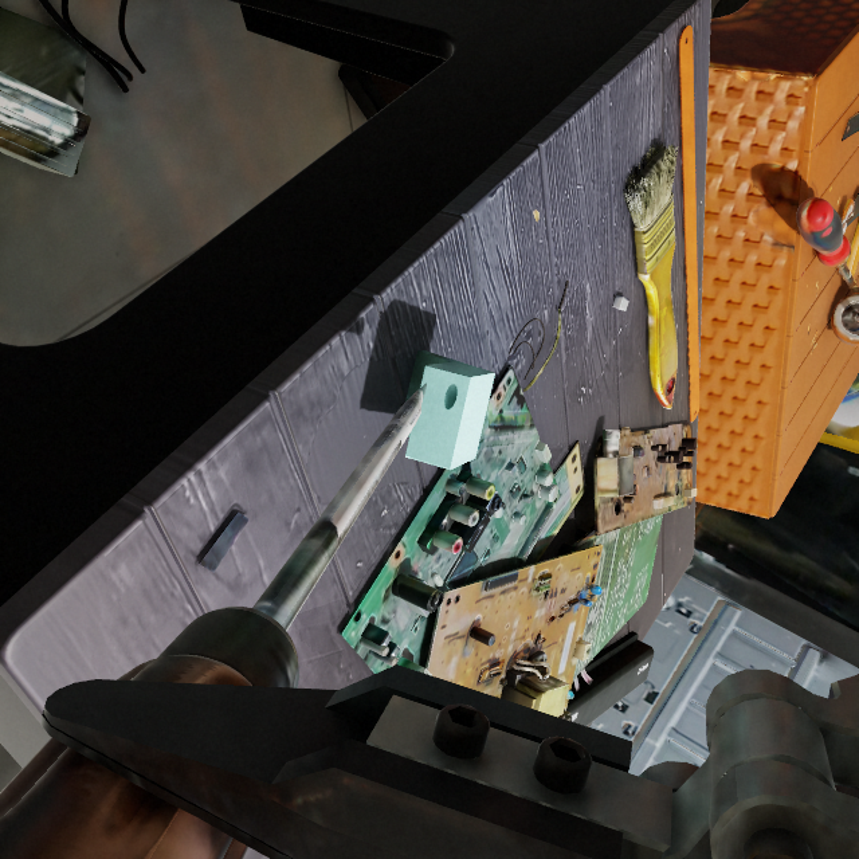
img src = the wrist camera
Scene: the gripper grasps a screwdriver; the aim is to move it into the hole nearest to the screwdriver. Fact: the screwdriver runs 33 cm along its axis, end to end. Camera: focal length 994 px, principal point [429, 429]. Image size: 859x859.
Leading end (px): [424, 390]
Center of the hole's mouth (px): [450, 396]
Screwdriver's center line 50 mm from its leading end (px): [404, 421]
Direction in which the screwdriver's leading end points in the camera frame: [0.13, -0.23, 0.97]
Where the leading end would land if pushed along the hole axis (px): [433, 388]
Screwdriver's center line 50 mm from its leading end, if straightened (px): [374, 400]
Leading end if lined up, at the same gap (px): [442, 398]
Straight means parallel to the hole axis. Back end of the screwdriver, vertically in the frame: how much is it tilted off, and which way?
10°, down
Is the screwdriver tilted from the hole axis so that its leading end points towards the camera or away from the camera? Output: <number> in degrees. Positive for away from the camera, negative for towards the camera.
9
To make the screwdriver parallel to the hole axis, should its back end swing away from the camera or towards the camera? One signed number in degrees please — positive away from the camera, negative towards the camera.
9
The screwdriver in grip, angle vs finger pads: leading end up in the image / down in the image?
Down
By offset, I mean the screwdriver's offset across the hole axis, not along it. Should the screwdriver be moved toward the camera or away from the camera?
toward the camera
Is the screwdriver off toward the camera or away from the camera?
away from the camera
